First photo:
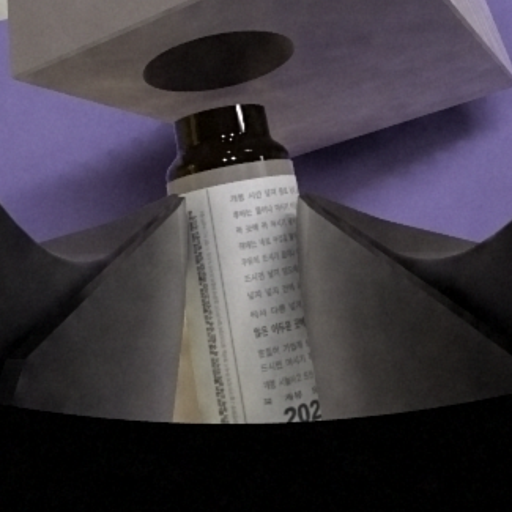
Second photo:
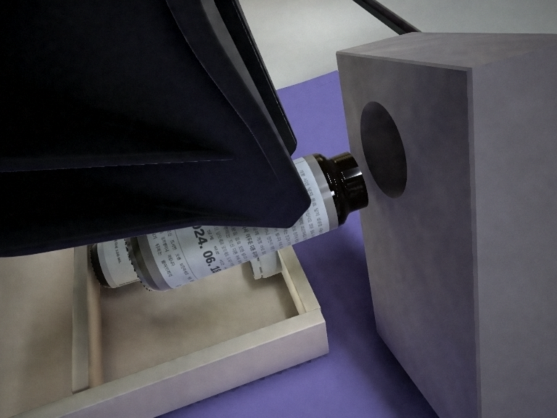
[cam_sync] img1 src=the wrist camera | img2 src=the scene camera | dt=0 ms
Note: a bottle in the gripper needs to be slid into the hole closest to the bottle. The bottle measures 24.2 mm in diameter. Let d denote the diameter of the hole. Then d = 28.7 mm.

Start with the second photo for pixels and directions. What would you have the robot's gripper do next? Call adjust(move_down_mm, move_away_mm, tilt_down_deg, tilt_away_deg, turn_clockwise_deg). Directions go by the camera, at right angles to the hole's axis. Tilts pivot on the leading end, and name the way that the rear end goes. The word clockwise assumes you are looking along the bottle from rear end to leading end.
adjust(-6.0, -10.0, -3, -5, 0)

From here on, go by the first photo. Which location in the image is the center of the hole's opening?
(219, 63)

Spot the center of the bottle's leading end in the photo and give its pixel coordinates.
(219, 116)

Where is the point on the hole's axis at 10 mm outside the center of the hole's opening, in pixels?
(229, 115)

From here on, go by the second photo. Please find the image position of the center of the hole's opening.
(381, 150)

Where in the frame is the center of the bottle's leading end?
(355, 179)

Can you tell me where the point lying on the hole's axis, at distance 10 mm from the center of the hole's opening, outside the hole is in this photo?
(349, 160)

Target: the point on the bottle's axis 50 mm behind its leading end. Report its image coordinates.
(202, 235)

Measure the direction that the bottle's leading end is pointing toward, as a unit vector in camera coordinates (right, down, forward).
[0.94, -0.34, 0.06]

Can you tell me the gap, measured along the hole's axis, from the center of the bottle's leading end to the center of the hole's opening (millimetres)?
6 mm

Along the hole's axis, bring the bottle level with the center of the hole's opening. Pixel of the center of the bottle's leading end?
(375, 173)

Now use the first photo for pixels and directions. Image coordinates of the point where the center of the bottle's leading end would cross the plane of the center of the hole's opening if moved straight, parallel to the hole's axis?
(213, 85)

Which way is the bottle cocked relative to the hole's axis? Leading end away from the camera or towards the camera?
towards

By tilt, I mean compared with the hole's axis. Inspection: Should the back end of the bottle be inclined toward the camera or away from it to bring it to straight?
The back end should be inclined 6° toward the camera.
